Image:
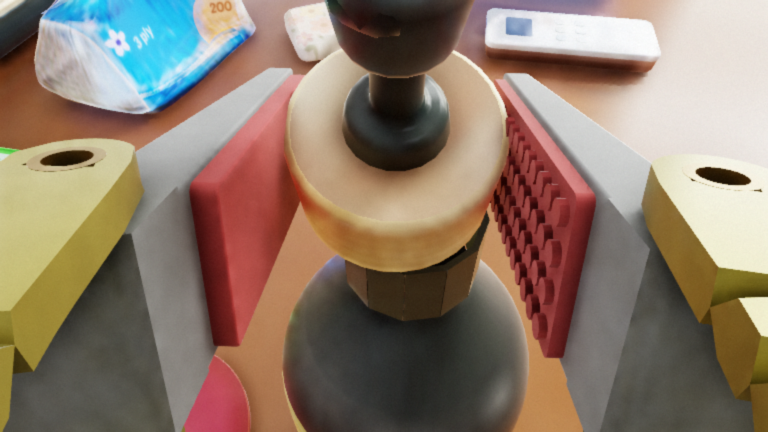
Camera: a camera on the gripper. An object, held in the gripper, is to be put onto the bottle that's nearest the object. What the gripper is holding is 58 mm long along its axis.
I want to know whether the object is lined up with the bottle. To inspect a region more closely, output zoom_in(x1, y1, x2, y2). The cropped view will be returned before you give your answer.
zoom_in(270, 0, 660, 390)
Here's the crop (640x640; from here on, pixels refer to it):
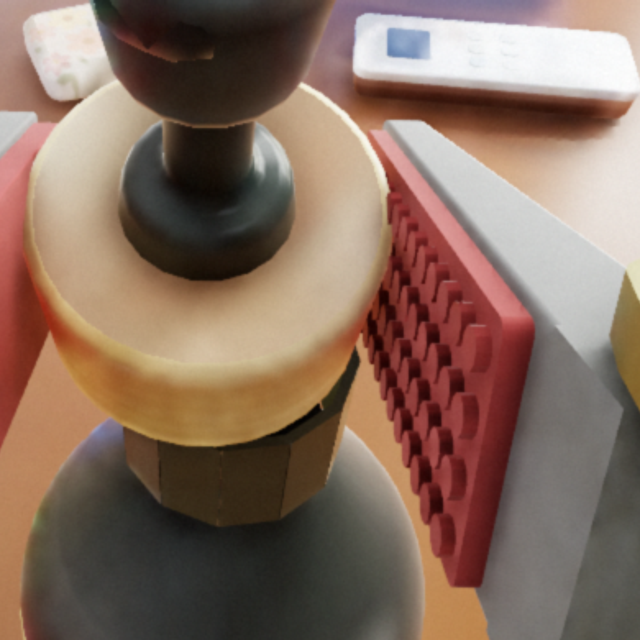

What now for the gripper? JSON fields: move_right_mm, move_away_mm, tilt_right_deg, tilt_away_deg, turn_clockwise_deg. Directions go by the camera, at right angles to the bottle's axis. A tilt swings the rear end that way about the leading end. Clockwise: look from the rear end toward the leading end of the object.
{"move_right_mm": 4.0, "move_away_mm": 0.1, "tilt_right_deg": -1, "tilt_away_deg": 16, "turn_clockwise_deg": 0}
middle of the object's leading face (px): (204, 302)
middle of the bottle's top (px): (235, 348)
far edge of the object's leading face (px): (211, 174)
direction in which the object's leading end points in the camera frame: [0.01, 0.39, 0.92]
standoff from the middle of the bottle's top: 8.4 mm
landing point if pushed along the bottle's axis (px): (203, 347)
